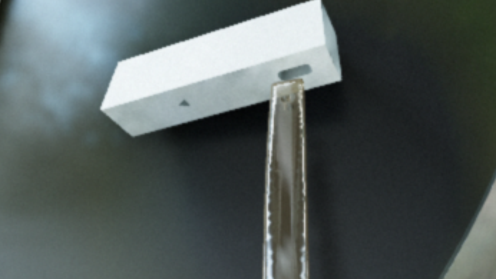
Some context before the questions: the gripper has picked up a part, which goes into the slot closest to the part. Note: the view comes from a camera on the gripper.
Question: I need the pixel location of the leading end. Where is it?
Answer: [287, 82]

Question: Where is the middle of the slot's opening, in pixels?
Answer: [294, 72]

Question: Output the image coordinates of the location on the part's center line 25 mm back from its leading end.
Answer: [287, 121]

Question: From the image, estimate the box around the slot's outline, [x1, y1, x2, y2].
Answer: [277, 64, 312, 80]

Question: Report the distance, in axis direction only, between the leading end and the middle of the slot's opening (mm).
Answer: 4.7

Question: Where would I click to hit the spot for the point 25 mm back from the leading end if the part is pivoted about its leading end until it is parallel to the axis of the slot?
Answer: [288, 125]

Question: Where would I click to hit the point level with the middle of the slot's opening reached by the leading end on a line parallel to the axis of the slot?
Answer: [287, 75]

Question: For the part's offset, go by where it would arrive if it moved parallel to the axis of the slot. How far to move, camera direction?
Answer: 2.2 mm toward the camera.

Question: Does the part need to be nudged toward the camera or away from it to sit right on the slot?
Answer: Toward it

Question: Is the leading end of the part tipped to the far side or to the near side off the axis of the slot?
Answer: far side

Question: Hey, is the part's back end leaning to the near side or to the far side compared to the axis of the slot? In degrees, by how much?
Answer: 6.3° to the near side

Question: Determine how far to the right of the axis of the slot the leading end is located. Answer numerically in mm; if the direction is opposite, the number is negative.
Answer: -3.6

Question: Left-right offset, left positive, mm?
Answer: 3.6 mm

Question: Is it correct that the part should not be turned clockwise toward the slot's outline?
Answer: Yes

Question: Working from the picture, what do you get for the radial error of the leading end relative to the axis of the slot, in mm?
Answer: 4.2
